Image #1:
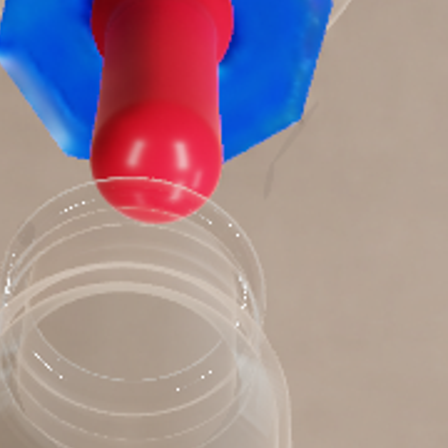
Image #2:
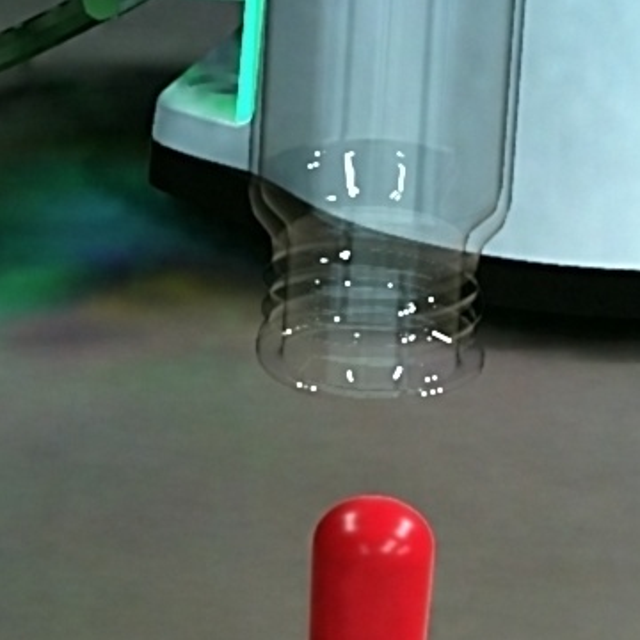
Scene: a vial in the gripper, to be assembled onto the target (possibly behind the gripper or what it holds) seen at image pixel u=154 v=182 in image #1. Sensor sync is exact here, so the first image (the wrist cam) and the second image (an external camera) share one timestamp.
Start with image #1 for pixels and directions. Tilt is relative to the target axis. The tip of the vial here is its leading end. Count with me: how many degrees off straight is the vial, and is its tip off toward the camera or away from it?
3 degrees, toward the camera.
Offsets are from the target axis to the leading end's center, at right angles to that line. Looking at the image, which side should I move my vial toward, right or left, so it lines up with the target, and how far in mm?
Right, 1.6 mm
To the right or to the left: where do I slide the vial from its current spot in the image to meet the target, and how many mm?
To the right, 1.6 mm
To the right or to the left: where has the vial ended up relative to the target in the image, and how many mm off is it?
To the left, 1.6 mm
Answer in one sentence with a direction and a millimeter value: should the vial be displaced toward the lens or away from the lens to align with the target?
It should be displaced 2.9 mm toward the lens.
